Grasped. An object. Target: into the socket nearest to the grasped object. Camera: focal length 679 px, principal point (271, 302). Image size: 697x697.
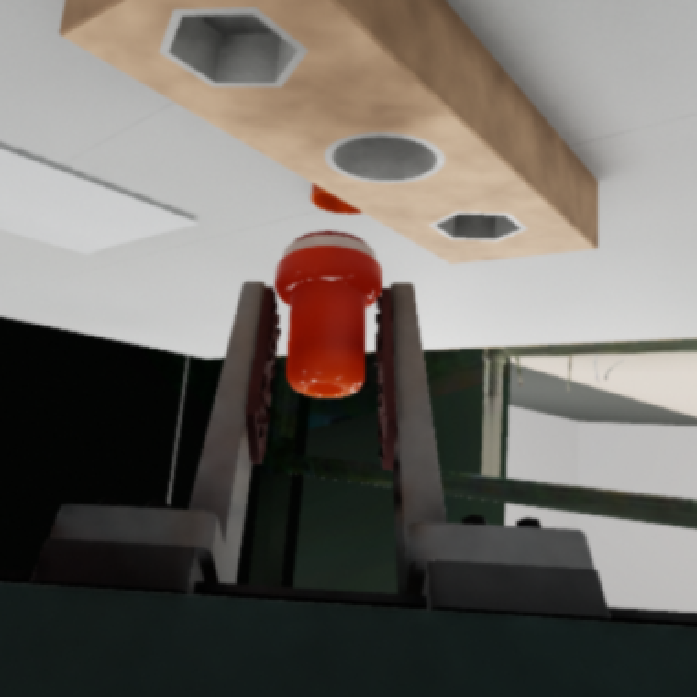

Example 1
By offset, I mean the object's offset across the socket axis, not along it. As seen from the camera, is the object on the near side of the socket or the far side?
near
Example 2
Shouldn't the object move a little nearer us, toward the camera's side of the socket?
No
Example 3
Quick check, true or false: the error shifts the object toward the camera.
True
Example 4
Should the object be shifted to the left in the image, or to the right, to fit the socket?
It should be shifted to the right.
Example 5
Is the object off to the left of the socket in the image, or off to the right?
It's off to the left.
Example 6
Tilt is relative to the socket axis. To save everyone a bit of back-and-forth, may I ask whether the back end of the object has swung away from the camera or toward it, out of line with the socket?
Toward
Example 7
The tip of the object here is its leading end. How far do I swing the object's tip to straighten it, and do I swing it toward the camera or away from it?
12.7°, toward the camera
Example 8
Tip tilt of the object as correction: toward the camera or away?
As correction, the tip should be tilted 12.7° toward the camera.
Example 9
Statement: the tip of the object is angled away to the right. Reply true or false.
false
